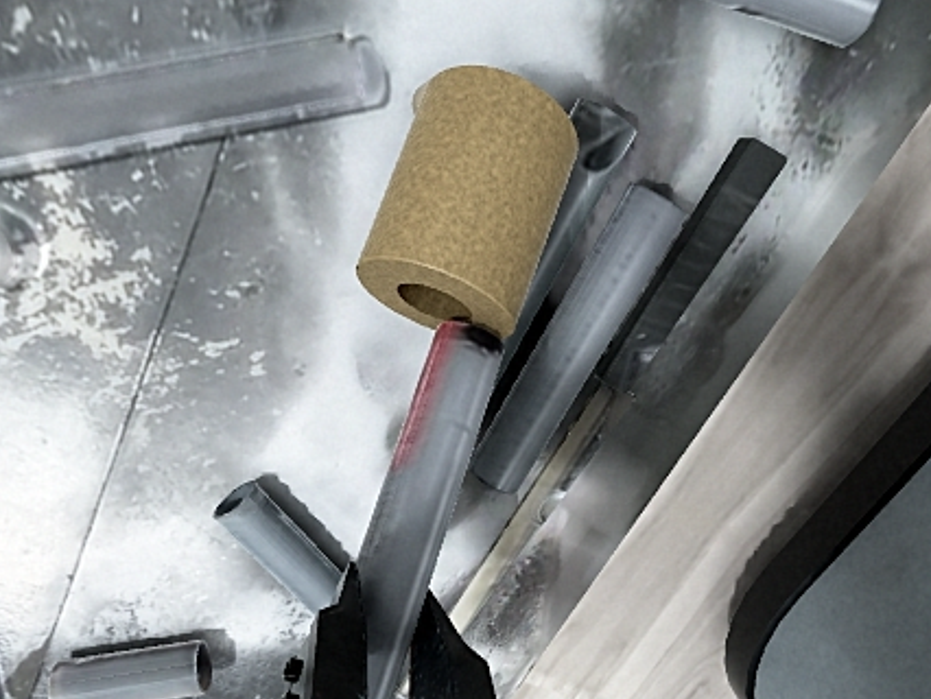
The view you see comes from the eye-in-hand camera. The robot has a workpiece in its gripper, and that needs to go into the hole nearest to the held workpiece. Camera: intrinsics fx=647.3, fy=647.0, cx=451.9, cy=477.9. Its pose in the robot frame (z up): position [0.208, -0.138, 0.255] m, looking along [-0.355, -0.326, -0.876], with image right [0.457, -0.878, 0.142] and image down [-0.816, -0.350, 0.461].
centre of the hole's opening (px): [434, 303]
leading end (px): [470, 340]
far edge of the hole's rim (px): [431, 316]
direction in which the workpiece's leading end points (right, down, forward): [0.30, -0.93, 0.19]
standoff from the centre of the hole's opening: 3.4 mm
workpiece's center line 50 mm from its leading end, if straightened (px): [413, 495]
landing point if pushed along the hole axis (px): [474, 330]
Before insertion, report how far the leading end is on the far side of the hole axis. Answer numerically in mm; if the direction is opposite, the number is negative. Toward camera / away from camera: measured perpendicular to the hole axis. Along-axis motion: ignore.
9.0
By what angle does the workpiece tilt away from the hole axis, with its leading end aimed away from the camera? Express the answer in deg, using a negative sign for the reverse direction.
5.6
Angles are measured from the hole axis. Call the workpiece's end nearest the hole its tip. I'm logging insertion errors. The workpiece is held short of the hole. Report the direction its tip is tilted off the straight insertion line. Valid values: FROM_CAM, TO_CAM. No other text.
FROM_CAM
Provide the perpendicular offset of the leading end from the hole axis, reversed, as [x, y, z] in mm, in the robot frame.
[2.5, 15.4, 4.7]
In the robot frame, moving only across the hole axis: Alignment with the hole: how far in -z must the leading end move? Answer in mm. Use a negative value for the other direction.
-4.7
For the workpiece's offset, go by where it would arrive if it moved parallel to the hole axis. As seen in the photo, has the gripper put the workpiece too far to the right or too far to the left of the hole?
It has put it too far to the right.
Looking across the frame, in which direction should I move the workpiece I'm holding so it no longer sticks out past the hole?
To the left.
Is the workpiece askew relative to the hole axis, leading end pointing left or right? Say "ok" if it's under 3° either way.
ok
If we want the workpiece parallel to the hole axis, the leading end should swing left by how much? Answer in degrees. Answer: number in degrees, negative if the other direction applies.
-1.3
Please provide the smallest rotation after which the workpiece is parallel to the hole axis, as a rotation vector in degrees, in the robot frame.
[0, -6, 0]
